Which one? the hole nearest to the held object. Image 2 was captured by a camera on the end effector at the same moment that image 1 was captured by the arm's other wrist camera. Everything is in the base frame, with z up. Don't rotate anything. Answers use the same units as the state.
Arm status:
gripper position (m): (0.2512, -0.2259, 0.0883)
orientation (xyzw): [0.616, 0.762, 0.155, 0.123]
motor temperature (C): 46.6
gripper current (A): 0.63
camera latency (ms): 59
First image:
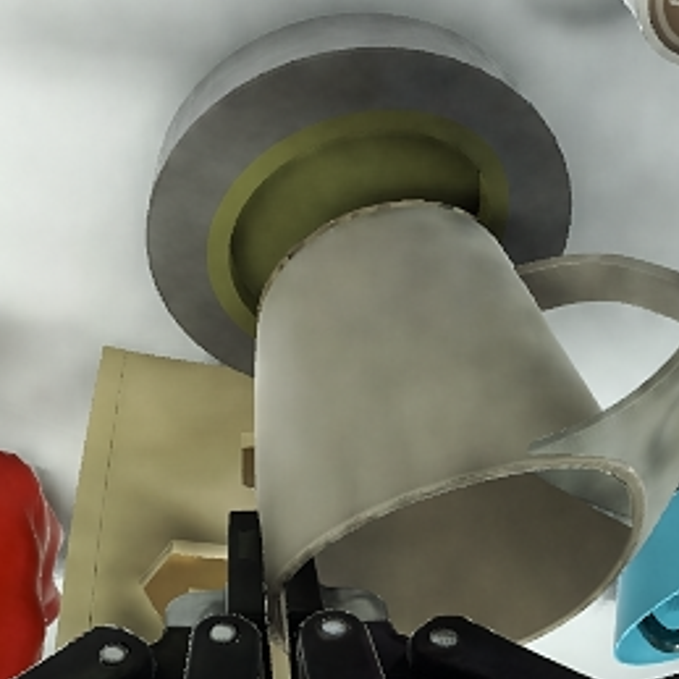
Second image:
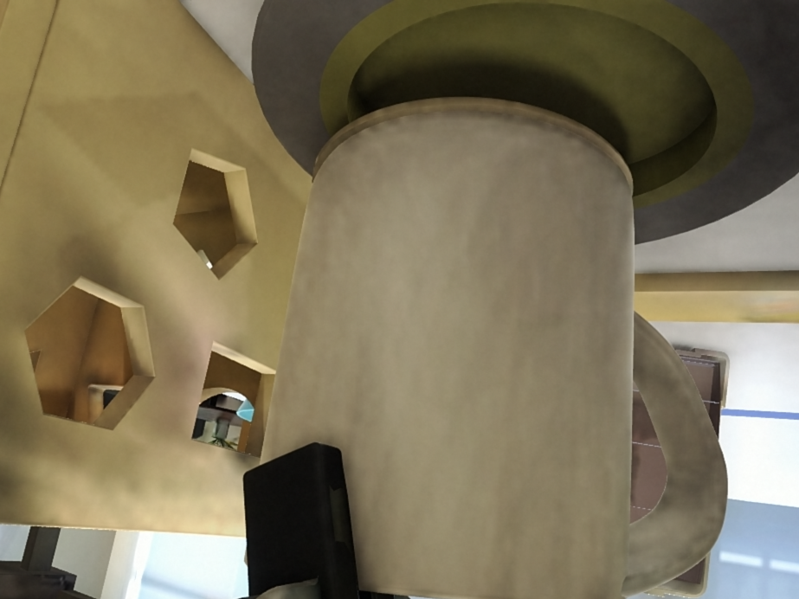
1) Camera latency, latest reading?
59 ms

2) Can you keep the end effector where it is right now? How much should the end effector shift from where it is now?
(0.0000, 0.0000, 0.0000)

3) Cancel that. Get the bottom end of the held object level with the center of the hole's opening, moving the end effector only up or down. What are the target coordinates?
(0.2512, -0.2259, 0.0793)
